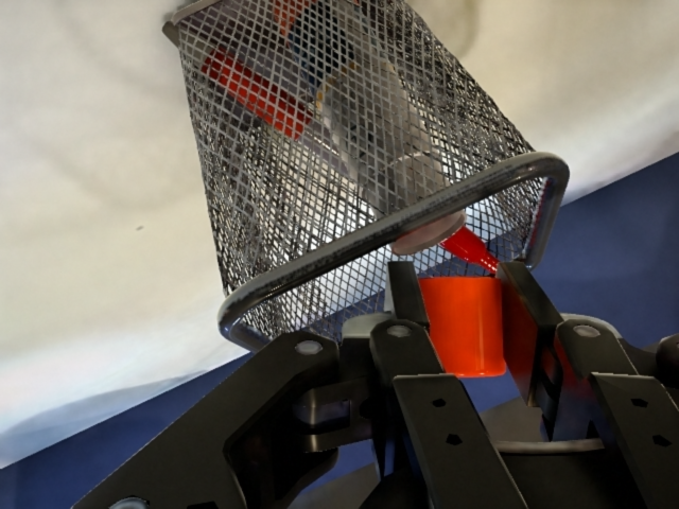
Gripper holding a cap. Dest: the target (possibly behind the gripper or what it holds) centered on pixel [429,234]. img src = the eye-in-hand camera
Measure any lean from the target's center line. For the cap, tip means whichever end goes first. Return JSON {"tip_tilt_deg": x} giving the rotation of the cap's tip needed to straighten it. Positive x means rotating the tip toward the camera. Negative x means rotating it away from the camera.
{"tip_tilt_deg": -10}

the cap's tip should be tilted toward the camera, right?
no

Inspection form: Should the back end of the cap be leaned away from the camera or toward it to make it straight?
The back end should be leaned 10° toward the camera.

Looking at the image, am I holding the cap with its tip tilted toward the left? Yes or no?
No

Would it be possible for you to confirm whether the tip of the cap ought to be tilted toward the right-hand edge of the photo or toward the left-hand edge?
It ought to be tilted toward the left-hand edge.
